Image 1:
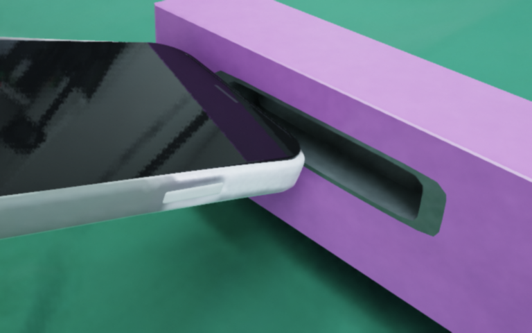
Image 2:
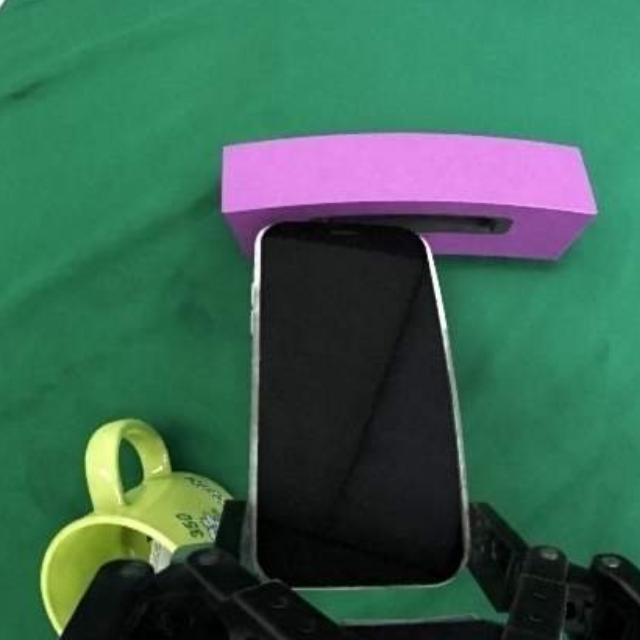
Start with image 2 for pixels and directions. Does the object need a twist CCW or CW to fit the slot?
It needs a 9.0° twist CCW.
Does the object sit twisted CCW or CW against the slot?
It sits twisted 9.0° CW.
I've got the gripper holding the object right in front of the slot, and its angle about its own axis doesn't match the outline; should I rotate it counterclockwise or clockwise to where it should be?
Rotate it 9.0° counterclockwise.
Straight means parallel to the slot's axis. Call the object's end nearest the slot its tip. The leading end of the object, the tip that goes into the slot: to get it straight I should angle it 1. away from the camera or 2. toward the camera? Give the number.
2
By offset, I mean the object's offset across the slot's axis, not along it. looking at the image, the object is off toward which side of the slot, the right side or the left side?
the left side
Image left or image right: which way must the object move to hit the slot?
Image right
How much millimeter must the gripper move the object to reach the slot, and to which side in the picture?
30.6 mm to the right
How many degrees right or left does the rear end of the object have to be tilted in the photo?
1.9° left.
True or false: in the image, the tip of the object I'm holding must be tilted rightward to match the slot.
True
